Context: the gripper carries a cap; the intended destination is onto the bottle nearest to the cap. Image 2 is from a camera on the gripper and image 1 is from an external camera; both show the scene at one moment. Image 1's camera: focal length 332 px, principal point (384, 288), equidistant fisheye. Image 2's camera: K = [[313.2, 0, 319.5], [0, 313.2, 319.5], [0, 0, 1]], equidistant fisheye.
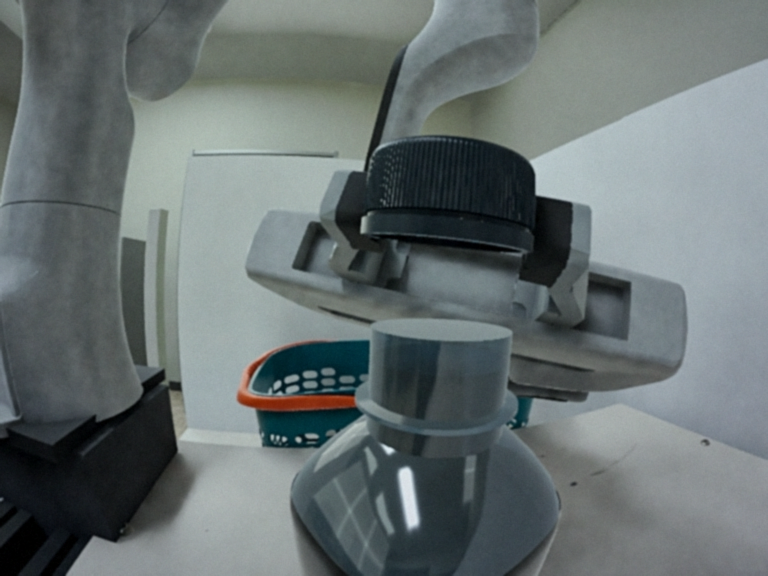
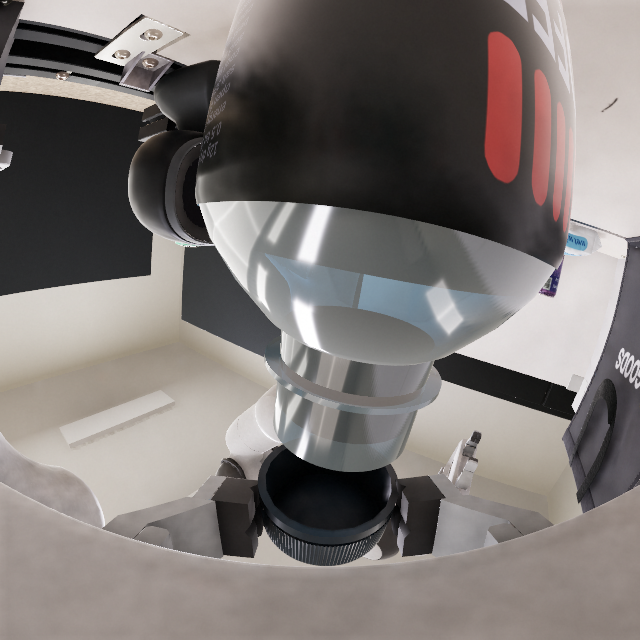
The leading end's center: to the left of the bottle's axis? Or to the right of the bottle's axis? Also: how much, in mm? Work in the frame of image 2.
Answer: right, 0.2 mm
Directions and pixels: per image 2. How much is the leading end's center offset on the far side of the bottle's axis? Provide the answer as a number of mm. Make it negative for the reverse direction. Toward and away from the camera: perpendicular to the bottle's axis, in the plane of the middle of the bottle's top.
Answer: 0.6
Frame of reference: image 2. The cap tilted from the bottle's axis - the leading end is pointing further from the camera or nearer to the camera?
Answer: nearer
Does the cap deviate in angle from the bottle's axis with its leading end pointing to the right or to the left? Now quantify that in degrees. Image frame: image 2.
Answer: left, 4 degrees
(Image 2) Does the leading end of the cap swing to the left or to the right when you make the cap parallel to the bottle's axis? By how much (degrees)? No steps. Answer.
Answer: right, 4 degrees
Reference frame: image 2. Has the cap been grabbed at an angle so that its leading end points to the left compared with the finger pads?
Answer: no
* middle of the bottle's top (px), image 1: (441, 327)
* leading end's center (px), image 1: (446, 243)
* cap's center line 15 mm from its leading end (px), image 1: (452, 179)
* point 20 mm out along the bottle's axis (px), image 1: (445, 240)
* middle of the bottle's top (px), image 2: (340, 425)
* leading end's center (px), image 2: (329, 478)
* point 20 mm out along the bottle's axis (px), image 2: (327, 481)
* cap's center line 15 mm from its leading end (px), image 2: (325, 509)
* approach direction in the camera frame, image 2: [0.15, -0.95, -0.28]
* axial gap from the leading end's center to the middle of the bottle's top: 19.2 mm
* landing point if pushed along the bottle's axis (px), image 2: (342, 424)
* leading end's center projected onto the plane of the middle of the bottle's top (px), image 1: (442, 327)
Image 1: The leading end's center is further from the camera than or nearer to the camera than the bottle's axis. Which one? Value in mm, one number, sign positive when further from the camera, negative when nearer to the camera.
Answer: -0.6
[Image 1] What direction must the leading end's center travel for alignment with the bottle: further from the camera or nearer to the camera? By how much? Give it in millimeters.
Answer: further, 0.6 mm
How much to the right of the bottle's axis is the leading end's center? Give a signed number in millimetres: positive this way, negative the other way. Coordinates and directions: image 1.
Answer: 0.3
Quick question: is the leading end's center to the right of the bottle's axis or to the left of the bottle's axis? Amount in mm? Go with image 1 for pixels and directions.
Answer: right, 0.3 mm
